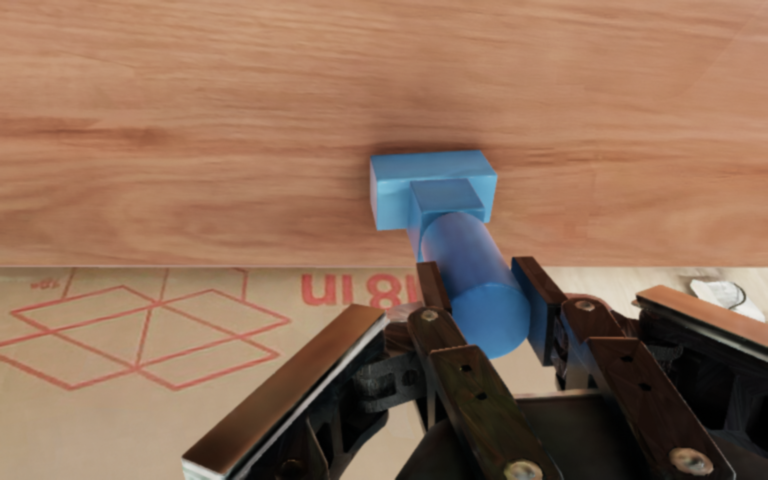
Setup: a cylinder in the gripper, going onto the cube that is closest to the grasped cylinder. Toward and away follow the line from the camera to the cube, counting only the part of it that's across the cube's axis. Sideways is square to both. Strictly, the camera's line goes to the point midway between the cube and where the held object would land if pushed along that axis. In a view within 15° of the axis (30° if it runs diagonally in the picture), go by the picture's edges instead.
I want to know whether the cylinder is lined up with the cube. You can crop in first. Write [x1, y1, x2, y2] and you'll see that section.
[290, 170, 600, 480]
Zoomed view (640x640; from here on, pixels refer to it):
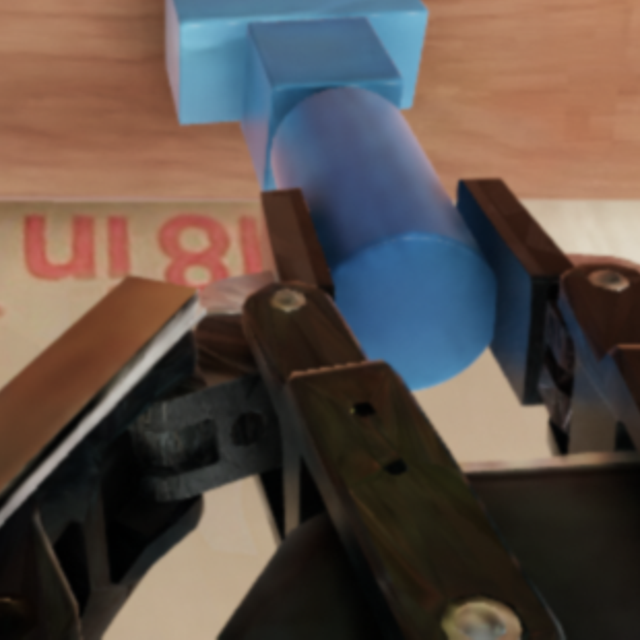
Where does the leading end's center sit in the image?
(340, 152)
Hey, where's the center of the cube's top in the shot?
(332, 142)
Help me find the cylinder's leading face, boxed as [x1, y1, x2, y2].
[270, 86, 411, 213]
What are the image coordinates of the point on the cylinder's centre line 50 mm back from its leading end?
(391, 279)
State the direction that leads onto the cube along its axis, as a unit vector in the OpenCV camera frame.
[-0.14, -0.59, 0.80]
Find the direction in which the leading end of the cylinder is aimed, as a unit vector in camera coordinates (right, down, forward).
[-0.03, -0.41, 0.91]
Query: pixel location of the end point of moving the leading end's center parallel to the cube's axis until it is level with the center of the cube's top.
(332, 133)
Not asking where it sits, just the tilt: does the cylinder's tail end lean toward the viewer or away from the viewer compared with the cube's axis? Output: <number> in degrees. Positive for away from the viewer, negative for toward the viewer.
-13
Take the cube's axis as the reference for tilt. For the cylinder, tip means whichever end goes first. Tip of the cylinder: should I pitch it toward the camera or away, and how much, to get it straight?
Toward, 13°
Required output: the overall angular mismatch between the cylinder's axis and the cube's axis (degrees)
13°
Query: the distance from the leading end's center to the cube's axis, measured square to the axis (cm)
0.26 cm
